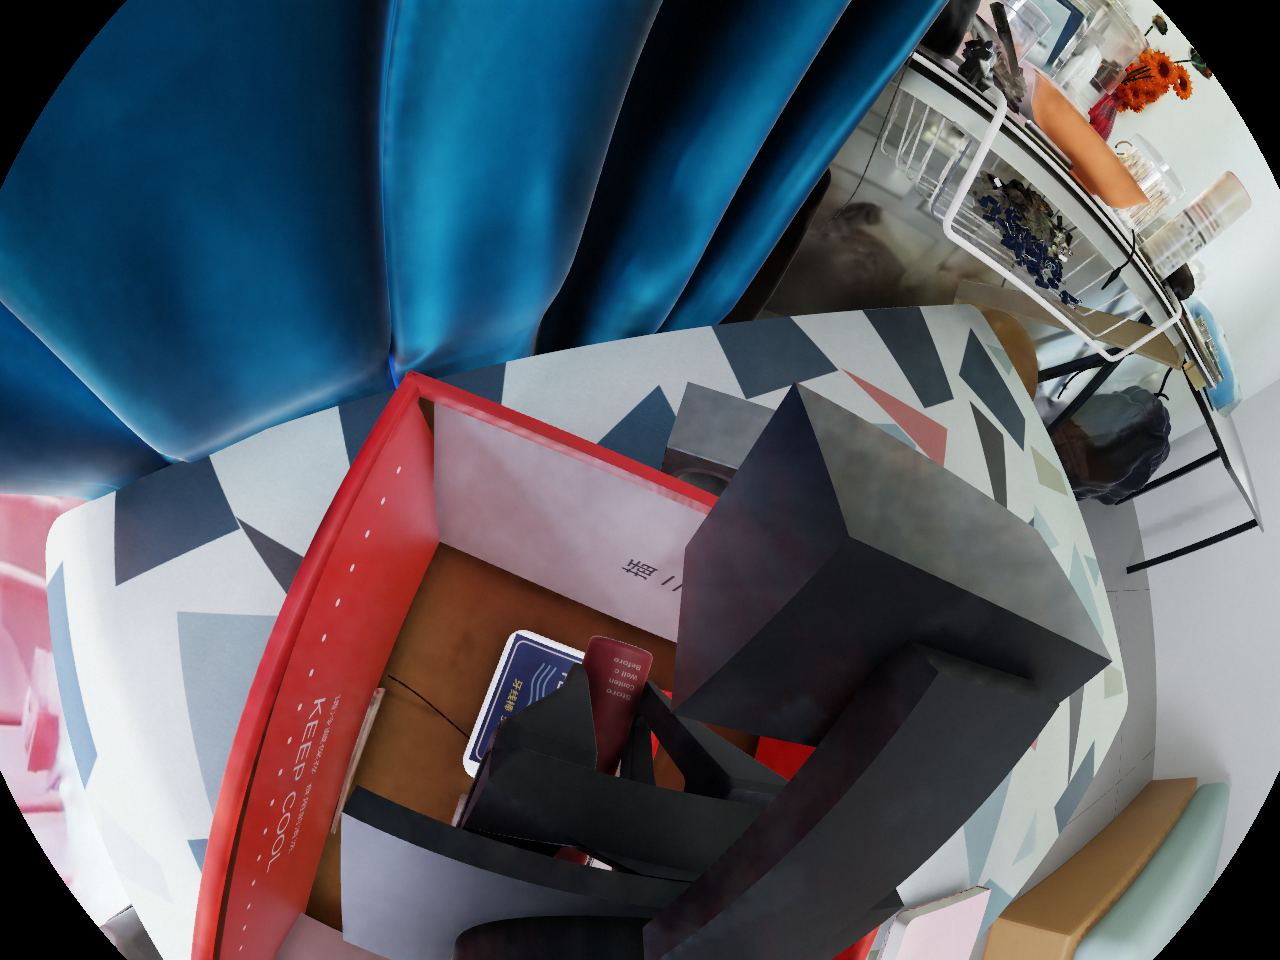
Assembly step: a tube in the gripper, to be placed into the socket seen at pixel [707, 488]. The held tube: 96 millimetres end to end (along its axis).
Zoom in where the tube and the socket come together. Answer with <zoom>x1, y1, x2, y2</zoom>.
<zoom>430, 360, 950, 880</zoom>
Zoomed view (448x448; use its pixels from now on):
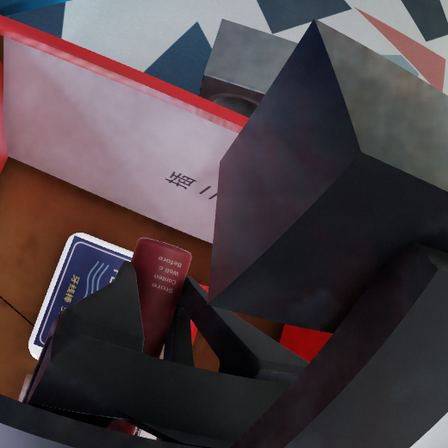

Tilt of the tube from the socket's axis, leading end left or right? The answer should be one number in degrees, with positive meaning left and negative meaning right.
0

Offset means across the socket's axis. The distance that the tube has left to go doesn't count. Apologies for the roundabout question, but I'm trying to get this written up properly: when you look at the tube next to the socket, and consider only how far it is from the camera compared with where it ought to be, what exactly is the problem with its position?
It's too close to the camera

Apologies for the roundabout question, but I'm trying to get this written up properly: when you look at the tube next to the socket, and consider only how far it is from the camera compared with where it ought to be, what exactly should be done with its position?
Move it farther from the camera

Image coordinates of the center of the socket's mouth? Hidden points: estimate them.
(239, 110)

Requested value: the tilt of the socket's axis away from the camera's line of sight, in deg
64 deg

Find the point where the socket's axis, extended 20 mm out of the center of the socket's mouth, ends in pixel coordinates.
(229, 146)

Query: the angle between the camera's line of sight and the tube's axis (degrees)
85 deg

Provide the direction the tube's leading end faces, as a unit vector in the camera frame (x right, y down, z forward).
[0.30, -0.86, 0.41]

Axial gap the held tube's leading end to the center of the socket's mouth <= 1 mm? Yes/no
No

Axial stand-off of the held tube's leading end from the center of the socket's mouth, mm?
75.7 mm

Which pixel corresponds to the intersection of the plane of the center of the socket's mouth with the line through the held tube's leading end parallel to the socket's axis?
(217, 84)
